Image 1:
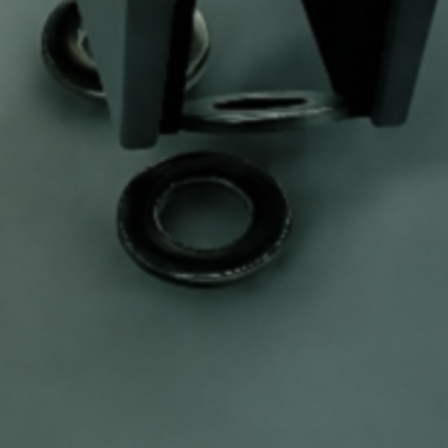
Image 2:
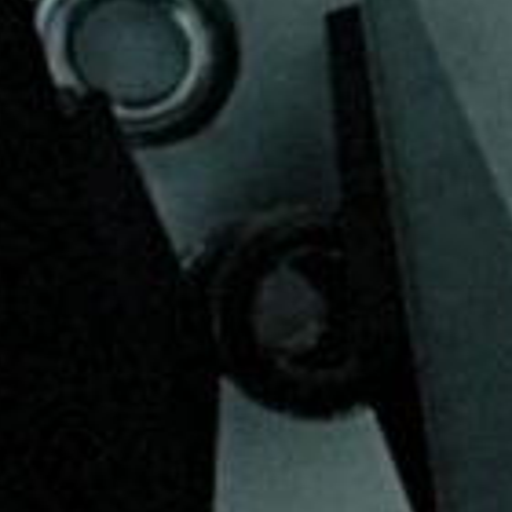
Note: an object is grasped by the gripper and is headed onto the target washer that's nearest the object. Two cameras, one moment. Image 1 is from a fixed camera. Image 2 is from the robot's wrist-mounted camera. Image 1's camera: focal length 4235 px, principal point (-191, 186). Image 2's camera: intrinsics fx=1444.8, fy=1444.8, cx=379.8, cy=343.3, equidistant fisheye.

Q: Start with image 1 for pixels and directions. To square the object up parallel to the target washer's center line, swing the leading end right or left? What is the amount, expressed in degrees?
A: left, 5°

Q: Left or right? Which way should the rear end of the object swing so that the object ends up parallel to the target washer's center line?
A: right

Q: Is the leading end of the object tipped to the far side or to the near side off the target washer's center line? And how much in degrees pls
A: near side, 38°

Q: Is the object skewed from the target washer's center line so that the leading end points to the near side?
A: yes

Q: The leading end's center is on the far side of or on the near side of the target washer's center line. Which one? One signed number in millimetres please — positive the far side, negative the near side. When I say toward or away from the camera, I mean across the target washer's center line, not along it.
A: 5.6

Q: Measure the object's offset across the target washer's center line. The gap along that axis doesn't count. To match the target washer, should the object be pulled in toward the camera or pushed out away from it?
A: Pulled in

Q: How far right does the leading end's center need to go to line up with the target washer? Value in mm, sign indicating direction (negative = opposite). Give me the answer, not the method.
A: -6.0

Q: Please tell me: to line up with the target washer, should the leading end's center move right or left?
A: left
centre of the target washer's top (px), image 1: (204, 212)
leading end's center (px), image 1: (260, 120)
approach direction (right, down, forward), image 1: [0.05, 0.68, 0.73]
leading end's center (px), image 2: (318, 311)
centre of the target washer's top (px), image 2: (266, 309)
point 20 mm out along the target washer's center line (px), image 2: (246, 437)
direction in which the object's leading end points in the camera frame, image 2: [0.13, 0.06, 0.99]
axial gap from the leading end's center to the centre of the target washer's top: 9.2 mm
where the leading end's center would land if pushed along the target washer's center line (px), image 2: (323, 257)
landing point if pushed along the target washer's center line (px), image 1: (259, 177)

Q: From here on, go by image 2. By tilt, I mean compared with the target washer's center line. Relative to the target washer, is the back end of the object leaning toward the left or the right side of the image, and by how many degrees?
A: Toward the left side, 11 degrees

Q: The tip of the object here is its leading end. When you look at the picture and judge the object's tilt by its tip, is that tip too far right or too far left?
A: The tip is too far right.
